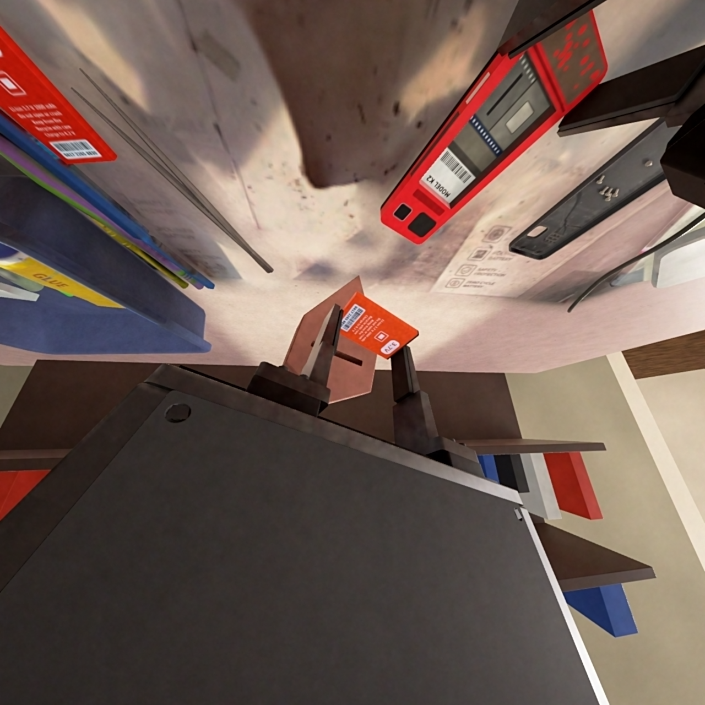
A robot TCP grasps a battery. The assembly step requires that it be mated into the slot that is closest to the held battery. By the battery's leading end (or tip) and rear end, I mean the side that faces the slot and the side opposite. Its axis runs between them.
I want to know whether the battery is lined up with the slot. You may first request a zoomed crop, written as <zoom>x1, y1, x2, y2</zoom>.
<zoom>280, 270, 420, 410</zoom>
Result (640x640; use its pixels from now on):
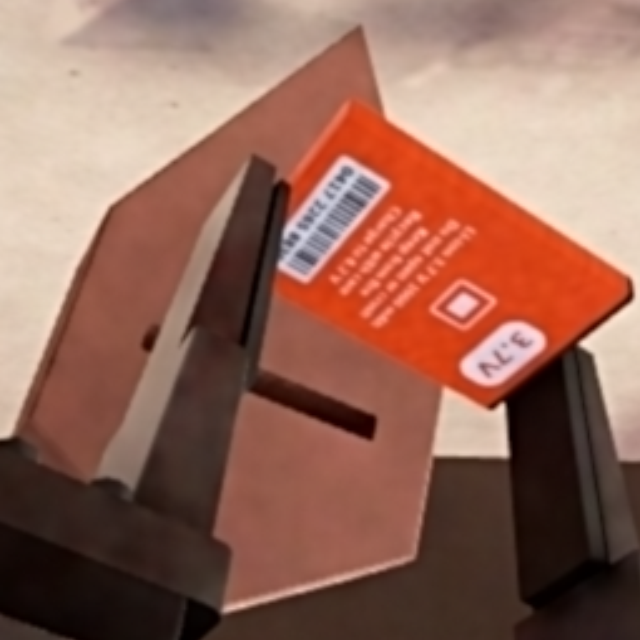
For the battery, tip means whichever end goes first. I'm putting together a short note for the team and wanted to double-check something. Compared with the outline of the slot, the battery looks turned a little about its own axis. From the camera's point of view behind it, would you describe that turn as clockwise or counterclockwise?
Clockwise
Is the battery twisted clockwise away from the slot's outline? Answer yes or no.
Yes
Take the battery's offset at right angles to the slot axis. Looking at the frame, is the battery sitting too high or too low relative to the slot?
Too low
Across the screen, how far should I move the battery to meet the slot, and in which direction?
1.2 mm to the left
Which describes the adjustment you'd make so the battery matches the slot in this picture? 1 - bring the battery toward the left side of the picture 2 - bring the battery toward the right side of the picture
1
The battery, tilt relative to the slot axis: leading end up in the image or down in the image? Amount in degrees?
down, 15°
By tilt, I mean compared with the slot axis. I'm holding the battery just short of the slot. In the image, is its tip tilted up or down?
Down
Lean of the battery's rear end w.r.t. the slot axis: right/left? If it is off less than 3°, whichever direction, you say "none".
right
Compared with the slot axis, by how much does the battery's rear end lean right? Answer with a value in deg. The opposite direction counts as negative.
7
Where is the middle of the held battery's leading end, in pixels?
[368, 335]
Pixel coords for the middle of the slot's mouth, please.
[265, 384]
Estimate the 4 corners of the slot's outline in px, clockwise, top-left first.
[148, 321], [378, 416], [373, 442], [139, 348]
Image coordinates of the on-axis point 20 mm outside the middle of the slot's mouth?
[306, 351]
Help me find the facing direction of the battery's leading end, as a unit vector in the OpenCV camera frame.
[-0.53, 0.52, 0.67]
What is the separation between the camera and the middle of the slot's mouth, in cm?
19.4 cm
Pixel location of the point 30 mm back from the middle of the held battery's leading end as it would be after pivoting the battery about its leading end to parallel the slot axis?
[471, 259]
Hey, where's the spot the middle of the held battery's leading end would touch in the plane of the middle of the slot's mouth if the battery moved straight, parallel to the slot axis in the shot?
[270, 407]
